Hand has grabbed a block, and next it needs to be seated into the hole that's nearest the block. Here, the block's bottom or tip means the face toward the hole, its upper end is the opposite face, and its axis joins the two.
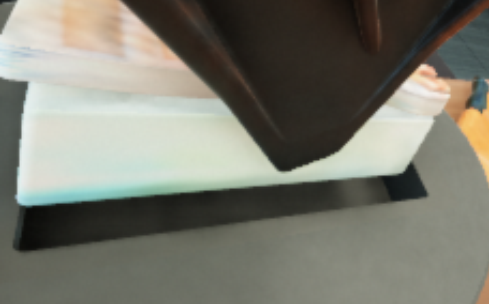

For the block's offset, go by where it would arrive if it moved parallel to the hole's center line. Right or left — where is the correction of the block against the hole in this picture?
Right
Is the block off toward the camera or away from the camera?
away from the camera
